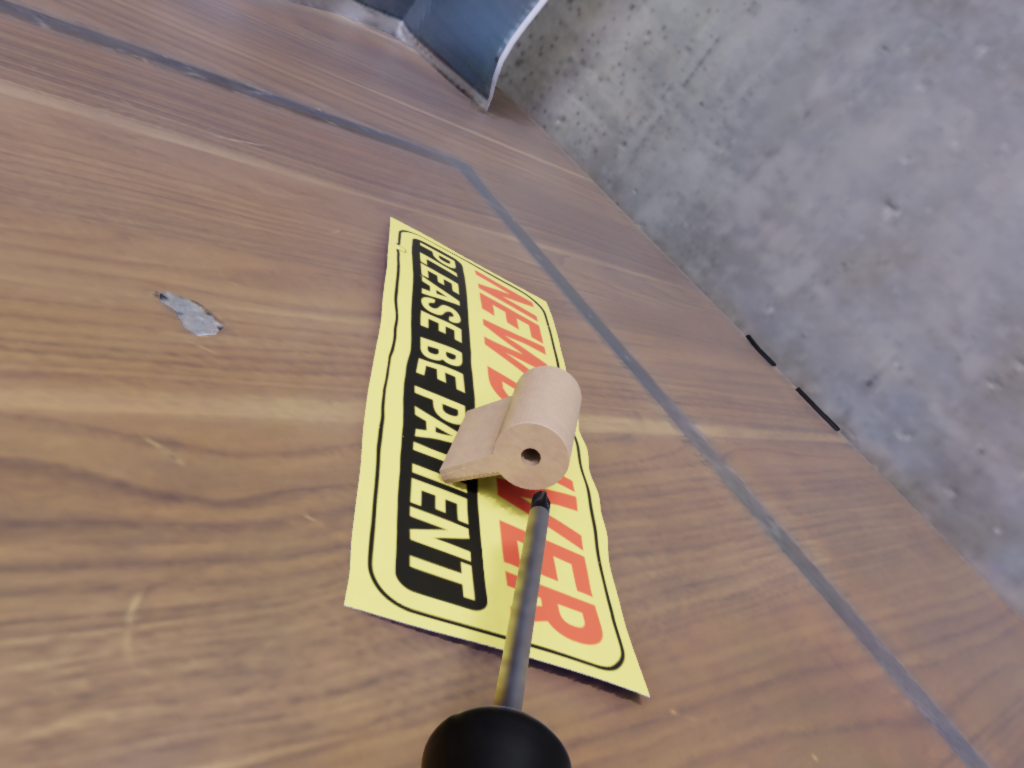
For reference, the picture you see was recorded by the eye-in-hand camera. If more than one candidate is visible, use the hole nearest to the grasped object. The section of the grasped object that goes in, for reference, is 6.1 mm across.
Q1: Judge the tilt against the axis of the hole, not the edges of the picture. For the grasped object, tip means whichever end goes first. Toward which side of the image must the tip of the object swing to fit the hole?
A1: Right

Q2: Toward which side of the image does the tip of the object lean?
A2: Left

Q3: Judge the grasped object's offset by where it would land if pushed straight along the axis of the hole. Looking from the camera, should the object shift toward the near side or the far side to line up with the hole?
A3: Far side

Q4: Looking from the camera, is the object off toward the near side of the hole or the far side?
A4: Near side

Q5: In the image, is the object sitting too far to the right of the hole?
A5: Yes

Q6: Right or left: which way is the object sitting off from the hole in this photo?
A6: right

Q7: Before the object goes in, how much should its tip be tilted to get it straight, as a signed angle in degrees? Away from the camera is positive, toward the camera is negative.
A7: -4°
